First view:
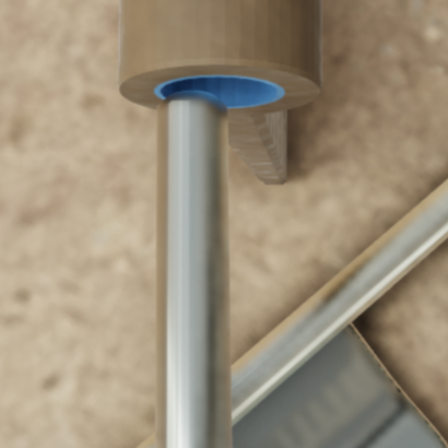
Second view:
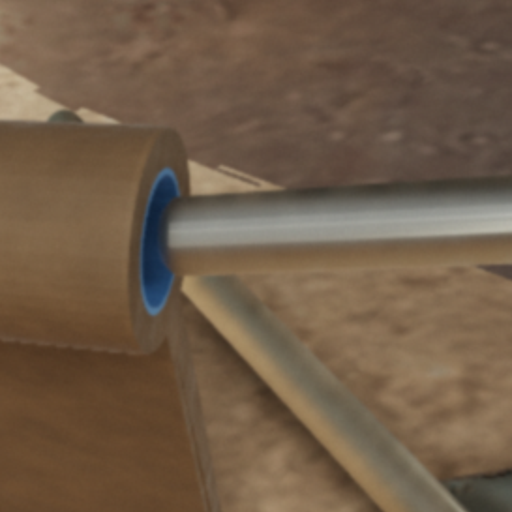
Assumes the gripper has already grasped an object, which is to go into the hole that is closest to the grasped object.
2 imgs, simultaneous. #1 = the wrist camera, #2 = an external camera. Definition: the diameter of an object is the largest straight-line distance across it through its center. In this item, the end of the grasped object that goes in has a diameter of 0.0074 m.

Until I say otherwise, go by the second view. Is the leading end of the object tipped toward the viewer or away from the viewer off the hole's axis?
Away
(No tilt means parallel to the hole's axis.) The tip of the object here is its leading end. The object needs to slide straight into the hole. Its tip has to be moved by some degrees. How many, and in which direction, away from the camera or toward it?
4 degrees, toward the camera.
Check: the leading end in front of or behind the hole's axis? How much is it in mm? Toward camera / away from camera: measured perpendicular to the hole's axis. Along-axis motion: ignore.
In front, 4.3 mm
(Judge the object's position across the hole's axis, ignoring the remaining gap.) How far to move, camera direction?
4.3 mm away from the camera.
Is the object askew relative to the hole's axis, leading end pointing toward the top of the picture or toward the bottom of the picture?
Down
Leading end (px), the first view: (192, 100)
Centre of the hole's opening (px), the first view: (219, 92)
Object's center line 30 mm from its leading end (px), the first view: (193, 389)
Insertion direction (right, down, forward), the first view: [0.01, -0.99, 0.11]
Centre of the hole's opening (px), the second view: (161, 242)
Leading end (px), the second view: (166, 237)
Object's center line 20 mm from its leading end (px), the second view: (389, 225)
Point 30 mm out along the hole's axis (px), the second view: (495, 265)
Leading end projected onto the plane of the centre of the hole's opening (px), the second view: (149, 236)
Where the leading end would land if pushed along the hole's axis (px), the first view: (192, 84)
